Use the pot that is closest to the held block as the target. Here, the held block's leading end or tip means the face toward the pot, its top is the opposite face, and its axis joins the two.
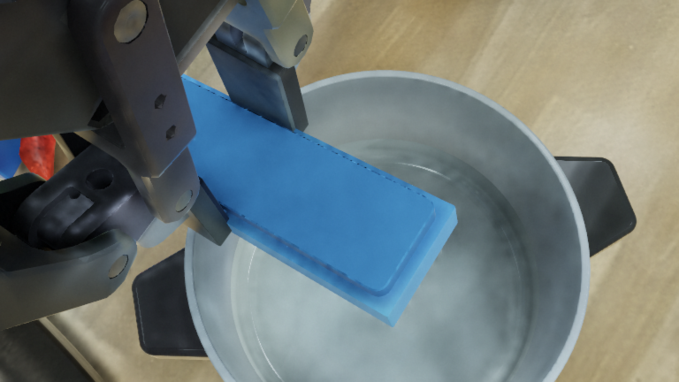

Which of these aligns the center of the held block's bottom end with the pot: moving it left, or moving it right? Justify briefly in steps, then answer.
Leading end at [276, 192], pot at [383, 247]
Gap along the axis ≈ 28.7 mm
Pushed straight in, it lands at [289, 223]
Its miss has a component of 87.3 px left
Scale that way ≈ 3.22 px/mm
Offset = 87.3 / 3.22 = 27.1 mm
Final answer: Right
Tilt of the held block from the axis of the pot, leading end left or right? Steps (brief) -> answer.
Leading end at [276, 192]
10 mm back along its center line: [265, 175]
If it were straight, that would be at [270, 179]
The difference has a component of 5.2 px left
At about 3.83 px/mm, that's 5.2 / 3.83 = 1.4 mm
Its top leans asin(1.4 / 10) = 8° that way, so its leading end points right
Final answer: Right
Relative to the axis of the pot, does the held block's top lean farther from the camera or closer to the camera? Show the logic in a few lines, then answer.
Leading end at [276, 192]
10 mm back along its center line: [265, 175]
If it were straight, that would be at [270, 179]
The difference has a component of 4.5 px farther from the camera
At about 3.53 px/mm, that's 4.5 / 3.53 = 1.3 mm
Its top leans asin(1.3 / 10) = 7° that way, so its leading end points closer to the camera
Final answer: Farther
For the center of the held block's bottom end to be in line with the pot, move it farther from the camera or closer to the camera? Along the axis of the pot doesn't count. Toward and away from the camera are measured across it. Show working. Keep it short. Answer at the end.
Leading end at [276, 192], pot at [383, 247]
Gap along the axis ≈ 28.7 mm
Pushed straight in, it lands at [289, 223]
Its miss has a component of 42.2 px farther from the camera
Scale that way ≈ 3.08 px/mm
Offset = 42.2 / 3.08 = 13.7 mm
Final answer: Closer
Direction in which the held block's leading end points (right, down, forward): [0.21, 0.43, 0.88]
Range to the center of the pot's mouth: 21.1 cm
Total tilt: 11°
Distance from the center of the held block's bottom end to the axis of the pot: 30.4 mm
